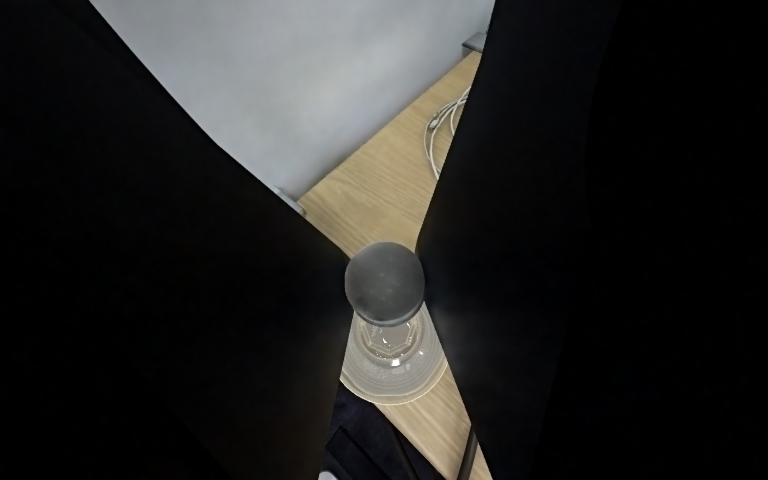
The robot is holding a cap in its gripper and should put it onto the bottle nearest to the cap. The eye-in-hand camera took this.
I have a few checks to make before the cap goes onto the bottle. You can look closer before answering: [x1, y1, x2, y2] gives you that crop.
[300, 200, 530, 430]
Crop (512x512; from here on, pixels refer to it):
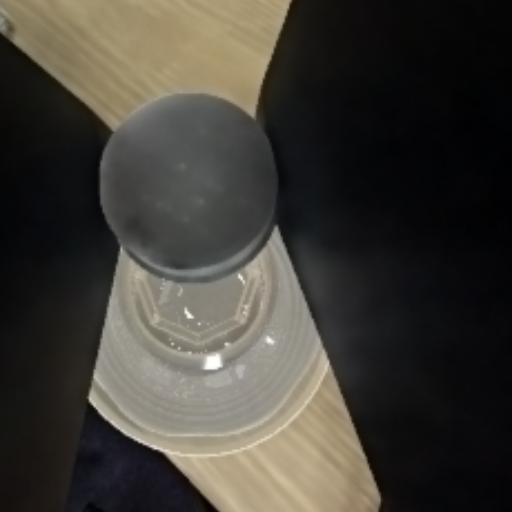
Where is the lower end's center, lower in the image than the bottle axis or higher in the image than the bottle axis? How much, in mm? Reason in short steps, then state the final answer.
Lower end at (192, 191), bottle at (197, 272)
Gap along the axis ≈ 6.5 mm
Pushed straight on, it lands at (193, 200)
Its miss has a component of 72.7 px up in the image
Scale that way ≈ 5.95 px/mm
Offset = 72.7 / 5.95 = 12.2 mm
=> higher, 12.2 mm
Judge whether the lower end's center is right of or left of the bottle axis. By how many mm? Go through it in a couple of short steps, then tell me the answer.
Lower end at (192, 191), bottle at (197, 272)
Gap along the axis ≈ 6.5 mm
Pushed straight on, it lands at (193, 200)
Its miss has a component of 3.2 px left
Scale that way ≈ 5.78 px/mm
Offset = 3.2 / 5.78 = 0.6 mm
=> left, 0.6 mm
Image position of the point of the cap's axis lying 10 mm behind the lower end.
(187, 176)
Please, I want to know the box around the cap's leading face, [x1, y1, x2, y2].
[107, 111, 280, 284]
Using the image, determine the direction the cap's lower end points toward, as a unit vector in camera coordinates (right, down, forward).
[0.09, 0.41, 0.91]
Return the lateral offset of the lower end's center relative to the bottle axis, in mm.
12.2 mm
